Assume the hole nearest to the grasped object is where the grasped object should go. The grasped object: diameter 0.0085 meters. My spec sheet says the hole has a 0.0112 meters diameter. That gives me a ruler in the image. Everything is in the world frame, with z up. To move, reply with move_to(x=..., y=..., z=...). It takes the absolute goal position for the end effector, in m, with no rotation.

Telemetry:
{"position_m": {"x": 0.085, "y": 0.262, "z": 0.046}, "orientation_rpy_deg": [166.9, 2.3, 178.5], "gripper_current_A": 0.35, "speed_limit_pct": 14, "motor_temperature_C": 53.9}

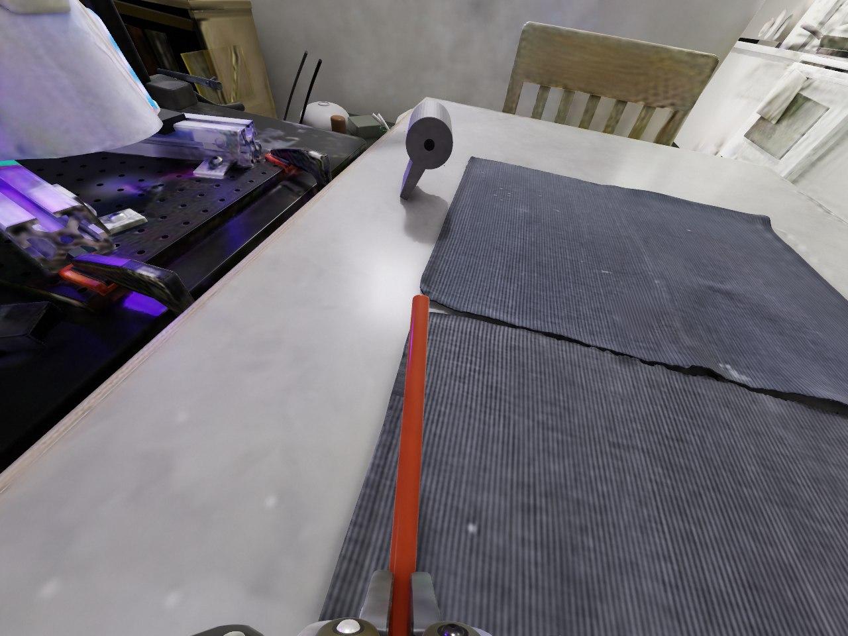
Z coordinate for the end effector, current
0.046
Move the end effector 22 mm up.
move_to(x=0.085, y=0.262, z=0.068)
